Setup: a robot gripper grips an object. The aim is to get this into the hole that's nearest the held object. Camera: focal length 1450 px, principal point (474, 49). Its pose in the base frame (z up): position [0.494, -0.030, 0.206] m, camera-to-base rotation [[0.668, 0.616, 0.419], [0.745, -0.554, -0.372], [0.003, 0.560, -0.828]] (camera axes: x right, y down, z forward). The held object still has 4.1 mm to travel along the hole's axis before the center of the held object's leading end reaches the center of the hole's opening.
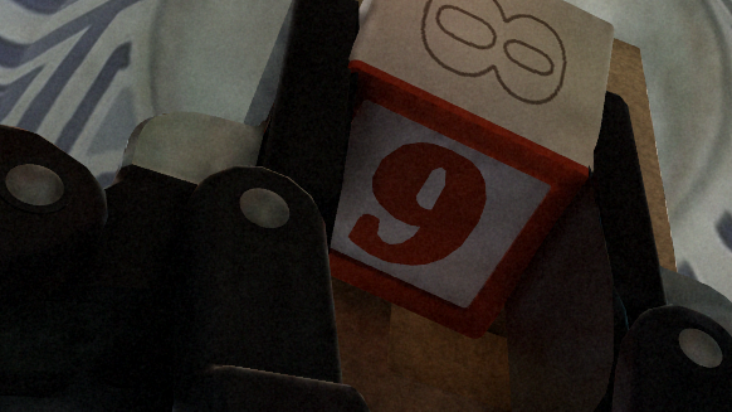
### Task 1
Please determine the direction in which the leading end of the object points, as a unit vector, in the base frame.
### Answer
[0.39, -0.92, -0.09]

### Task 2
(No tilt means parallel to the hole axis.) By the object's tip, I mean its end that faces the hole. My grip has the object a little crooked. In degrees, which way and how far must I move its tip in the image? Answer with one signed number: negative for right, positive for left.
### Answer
-1.7°

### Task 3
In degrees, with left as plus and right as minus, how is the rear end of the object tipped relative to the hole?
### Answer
-1.7°

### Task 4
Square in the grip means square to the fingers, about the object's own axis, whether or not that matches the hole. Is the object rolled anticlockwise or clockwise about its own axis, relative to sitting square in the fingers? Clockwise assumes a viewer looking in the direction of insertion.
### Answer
clockwise

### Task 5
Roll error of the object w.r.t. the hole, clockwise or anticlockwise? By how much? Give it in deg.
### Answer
clockwise, 7.5°

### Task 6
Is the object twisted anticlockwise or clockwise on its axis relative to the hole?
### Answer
clockwise

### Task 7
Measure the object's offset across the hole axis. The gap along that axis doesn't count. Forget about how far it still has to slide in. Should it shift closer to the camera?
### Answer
Yes

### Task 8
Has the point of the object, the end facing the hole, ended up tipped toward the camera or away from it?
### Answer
Away from it

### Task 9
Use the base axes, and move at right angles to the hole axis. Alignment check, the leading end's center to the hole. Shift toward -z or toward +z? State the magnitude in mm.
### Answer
+z, 7 mm

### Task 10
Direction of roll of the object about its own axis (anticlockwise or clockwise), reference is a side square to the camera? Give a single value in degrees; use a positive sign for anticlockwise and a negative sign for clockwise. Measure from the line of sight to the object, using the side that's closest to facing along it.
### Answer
+9.8

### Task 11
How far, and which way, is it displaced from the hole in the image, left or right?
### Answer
18 mm left

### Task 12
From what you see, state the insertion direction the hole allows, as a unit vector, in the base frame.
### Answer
[0.40, -0.92, 0.00]

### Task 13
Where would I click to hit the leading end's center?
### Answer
(393, 208)

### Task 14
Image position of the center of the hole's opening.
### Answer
(505, 314)

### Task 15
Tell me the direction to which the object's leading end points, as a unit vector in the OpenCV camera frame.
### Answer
[-0.42, 0.70, 0.58]

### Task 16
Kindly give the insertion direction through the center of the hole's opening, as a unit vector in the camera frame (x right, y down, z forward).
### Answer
[-0.42, 0.75, 0.51]

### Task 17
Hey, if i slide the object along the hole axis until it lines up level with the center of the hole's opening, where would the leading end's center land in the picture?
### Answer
(380, 231)

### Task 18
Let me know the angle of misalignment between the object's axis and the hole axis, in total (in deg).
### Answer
4.9°
